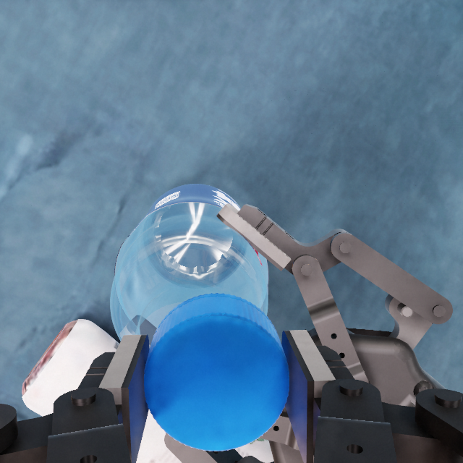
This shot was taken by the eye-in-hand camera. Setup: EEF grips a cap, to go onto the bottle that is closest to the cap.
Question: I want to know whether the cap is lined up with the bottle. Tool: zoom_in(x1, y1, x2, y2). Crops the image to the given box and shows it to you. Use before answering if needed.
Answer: zoom_in(40, 183, 320, 463)
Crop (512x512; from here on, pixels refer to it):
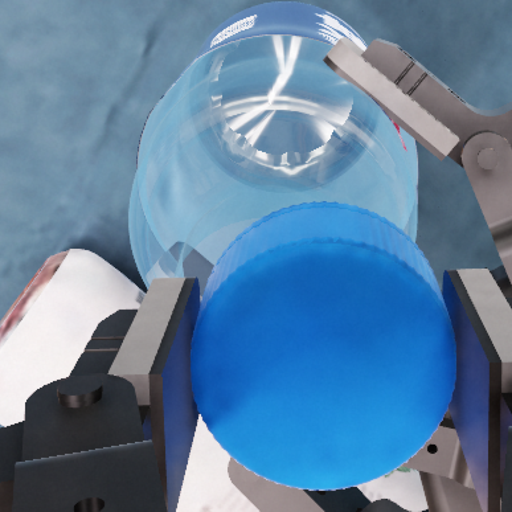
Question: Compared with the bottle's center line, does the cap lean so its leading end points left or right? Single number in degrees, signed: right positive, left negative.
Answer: 1
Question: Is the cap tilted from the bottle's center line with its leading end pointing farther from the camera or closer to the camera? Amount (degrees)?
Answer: Farther, 3°
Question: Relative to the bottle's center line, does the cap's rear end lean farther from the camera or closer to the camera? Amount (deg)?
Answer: Closer, 3°
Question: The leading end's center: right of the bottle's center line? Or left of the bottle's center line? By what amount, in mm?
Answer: Right, 9.6 mm
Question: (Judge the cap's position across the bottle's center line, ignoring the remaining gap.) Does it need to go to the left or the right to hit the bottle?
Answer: left
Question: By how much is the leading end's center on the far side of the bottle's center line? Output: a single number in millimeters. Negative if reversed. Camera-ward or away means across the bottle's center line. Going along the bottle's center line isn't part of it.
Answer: -0.8
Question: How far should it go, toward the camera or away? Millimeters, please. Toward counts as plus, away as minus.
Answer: -0.8 mm
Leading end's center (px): (322, 316)
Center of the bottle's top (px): (266, 310)
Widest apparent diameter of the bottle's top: 195 px
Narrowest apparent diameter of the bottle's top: 180 px
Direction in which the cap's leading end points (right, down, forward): [-0.05, -0.16, 0.99]
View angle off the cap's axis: 23°
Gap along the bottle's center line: 4.0 mm
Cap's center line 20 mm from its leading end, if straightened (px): (325, 376)
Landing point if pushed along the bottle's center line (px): (321, 306)
